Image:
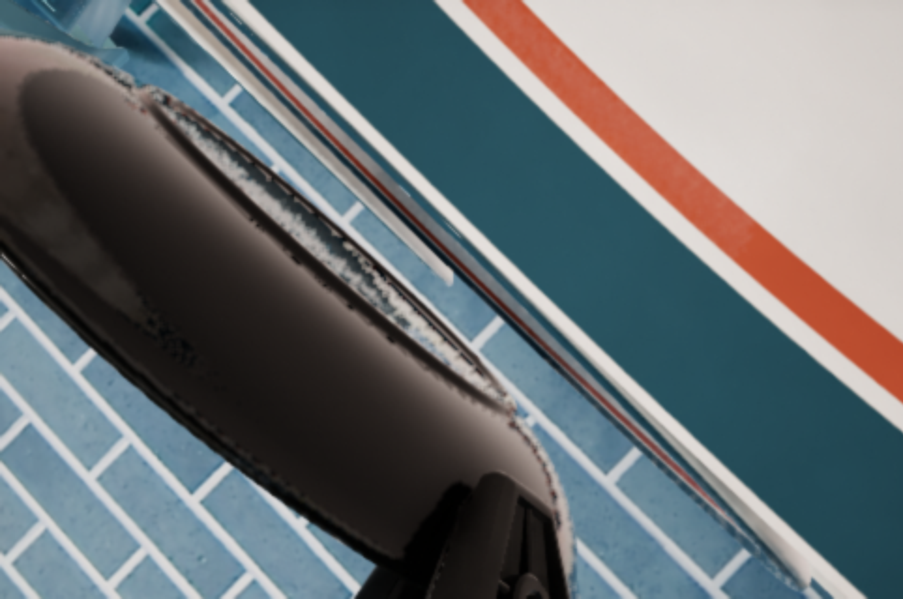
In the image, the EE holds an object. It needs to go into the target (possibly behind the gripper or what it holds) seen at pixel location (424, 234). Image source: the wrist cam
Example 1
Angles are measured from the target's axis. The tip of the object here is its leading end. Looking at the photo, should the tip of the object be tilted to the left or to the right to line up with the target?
To the right.
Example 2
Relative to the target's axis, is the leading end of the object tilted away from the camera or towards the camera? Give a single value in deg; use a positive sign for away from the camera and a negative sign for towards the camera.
-1
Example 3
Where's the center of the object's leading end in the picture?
x=342, y=248
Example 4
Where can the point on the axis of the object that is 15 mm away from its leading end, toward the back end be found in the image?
x=290, y=307
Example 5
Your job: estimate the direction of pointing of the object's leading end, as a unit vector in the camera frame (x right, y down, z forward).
[0.67, -0.74, -0.02]
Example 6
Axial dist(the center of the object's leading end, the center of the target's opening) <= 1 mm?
no
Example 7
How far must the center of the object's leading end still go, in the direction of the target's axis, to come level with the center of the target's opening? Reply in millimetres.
12.8 mm
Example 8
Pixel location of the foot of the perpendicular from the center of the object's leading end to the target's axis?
x=377, y=281
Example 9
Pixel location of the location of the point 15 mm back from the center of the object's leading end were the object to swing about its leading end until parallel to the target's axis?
x=287, y=305
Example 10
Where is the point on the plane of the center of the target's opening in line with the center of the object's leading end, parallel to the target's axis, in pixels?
x=389, y=200
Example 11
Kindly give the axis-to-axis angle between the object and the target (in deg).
3
